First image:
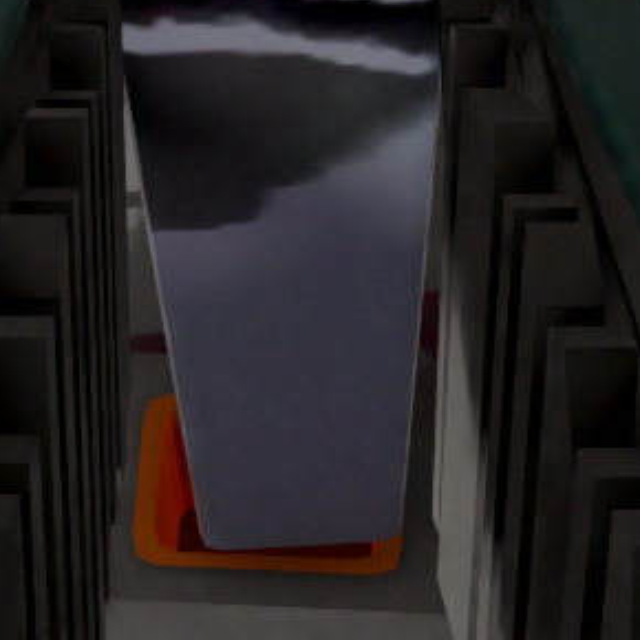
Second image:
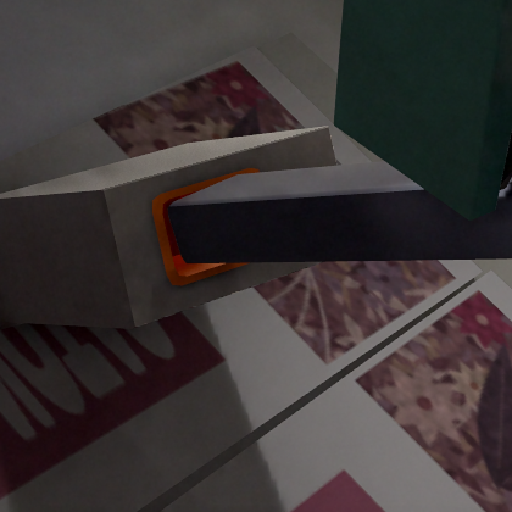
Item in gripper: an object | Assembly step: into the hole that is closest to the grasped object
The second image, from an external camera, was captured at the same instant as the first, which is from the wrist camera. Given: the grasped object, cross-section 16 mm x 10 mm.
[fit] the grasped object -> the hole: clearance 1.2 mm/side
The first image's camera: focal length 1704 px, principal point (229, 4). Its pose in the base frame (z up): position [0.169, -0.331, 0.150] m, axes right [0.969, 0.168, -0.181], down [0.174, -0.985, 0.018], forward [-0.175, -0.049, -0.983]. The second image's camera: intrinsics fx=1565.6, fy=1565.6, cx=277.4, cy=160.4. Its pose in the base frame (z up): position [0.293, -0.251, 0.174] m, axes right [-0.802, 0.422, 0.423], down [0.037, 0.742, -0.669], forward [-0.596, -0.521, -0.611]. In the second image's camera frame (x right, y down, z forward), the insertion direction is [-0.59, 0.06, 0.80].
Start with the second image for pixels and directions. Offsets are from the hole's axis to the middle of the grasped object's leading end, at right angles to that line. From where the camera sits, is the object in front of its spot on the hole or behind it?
in front
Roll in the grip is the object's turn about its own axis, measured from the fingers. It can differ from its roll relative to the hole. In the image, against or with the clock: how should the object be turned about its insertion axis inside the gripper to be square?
with the clock
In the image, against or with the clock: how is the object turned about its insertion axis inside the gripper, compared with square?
against the clock
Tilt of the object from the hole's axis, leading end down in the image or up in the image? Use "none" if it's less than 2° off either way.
none
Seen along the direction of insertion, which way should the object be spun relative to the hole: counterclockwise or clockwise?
It should be spun clockwise.
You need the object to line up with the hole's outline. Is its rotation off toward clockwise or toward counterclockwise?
It's off toward counterclockwise.
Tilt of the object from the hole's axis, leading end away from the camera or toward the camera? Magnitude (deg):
toward, 0.7°
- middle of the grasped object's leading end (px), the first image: (298, 488)
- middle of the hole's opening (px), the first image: (269, 481)
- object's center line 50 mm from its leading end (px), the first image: (284, 159)
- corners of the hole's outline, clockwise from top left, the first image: (164, 406), (381, 414), (380, 560), (152, 550)
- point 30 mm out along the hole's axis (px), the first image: (261, 315)
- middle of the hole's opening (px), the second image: (216, 225)
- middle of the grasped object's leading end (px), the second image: (212, 218)
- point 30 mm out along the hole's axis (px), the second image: (334, 220)
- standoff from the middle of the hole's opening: 3.1 mm
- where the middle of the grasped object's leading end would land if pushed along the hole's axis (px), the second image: (201, 219)
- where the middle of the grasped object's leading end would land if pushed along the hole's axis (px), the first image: (298, 502)
